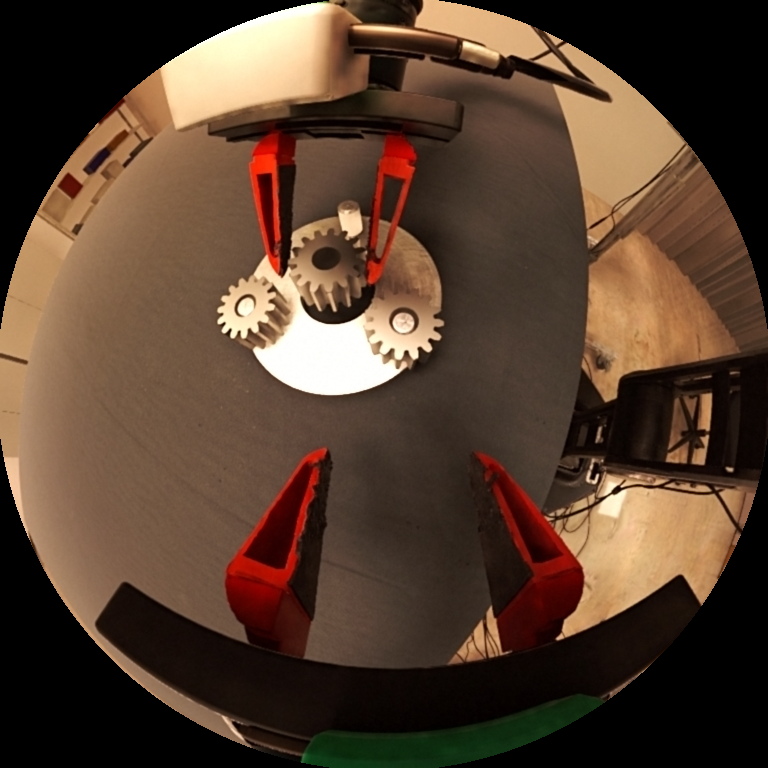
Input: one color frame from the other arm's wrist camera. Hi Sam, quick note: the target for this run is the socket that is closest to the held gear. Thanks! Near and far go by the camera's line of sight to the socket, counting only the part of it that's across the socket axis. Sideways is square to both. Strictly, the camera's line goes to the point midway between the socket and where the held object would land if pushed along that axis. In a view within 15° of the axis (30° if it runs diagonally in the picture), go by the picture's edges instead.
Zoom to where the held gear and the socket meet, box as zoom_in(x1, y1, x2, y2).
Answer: zoom_in(260, 220, 420, 380)
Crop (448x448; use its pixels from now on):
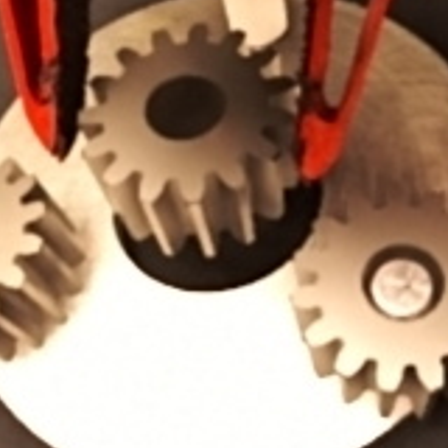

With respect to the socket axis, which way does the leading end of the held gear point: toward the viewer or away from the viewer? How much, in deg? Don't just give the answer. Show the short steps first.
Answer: Leading end at (201, 169)
20 mm back along its center line: (189, 121)
If it were straight, that would be at (181, 118)
The difference has a component of 4.9 px toward the viewer
At about 3.96 px/mm, that's 4.9 / 3.96 = 1.2 mm
Its tail end leans asin(1.2 / 20) = 3° that way, so its leading end points away from the viewer
So: 3° away

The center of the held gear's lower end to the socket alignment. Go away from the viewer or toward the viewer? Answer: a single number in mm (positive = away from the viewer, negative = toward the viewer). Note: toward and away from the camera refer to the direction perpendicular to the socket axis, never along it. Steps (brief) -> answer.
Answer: Leading end at (201, 169), socket at (215, 195)
Gap along the axis ≈ 14.2 mm
Pushed straight in, it lands at (213, 199)
Its miss has a component of 3.0 px toward the viewer
Scale that way ≈ 3.58 px/mm
Offset = 3.0 / 3.58 = 0.8 mm
So: 0.8

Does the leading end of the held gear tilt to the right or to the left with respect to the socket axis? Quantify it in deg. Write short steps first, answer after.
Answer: Leading end at (201, 169)
20 mm back along its center line: (189, 121)
If it were straight, that would be at (181, 118)
The difference has a component of 6.0 px to the right
At about 5.17 px/mm, that's 6.0 / 5.17 = 1.2 mm
Its tail end leans asin(1.2 / 20) = 3° that way, so its leading end points to the left
So: 3° left

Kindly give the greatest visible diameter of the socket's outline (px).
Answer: 214

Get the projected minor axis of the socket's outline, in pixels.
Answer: 179

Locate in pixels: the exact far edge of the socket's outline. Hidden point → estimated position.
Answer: (184, 116)

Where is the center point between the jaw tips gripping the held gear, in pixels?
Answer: (190, 139)

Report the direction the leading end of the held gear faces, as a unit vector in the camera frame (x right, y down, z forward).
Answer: [-0.05, 0.11, 0.99]
